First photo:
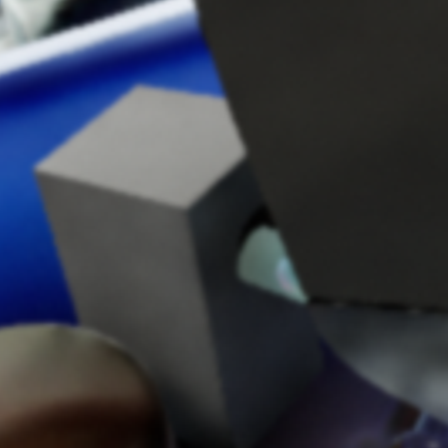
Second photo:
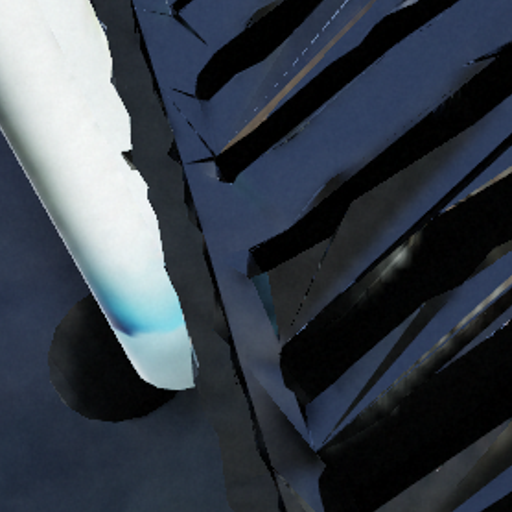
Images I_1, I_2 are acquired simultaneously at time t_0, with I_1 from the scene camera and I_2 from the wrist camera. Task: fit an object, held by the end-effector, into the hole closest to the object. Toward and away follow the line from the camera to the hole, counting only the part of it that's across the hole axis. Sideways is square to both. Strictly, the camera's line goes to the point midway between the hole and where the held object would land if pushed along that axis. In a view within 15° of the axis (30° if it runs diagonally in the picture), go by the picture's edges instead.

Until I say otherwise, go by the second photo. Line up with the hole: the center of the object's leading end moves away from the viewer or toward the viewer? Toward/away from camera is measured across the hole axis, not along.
away
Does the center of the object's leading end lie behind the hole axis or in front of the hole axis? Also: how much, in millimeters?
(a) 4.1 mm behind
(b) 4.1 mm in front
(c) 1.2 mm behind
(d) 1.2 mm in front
b
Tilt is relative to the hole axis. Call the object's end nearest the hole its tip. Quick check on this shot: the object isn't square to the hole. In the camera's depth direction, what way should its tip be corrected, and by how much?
Away from the camera, 4.3°
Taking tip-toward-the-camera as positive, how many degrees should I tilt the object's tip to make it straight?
-4.3 degrees
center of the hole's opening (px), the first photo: (262, 240)
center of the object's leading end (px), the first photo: (254, 254)
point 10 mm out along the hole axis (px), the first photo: (320, 256)
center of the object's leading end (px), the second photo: (182, 341)
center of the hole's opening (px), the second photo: (121, 349)
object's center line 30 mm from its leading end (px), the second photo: (56, 92)
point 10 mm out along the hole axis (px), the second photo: (83, 288)
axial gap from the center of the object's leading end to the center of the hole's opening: 2.7 mm
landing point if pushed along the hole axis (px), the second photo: (191, 357)
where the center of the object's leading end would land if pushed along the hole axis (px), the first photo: (239, 249)
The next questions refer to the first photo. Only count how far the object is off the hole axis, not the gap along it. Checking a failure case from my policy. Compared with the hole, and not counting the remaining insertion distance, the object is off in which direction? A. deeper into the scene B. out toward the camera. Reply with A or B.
B
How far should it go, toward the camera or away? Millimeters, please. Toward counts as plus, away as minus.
-5.8 mm
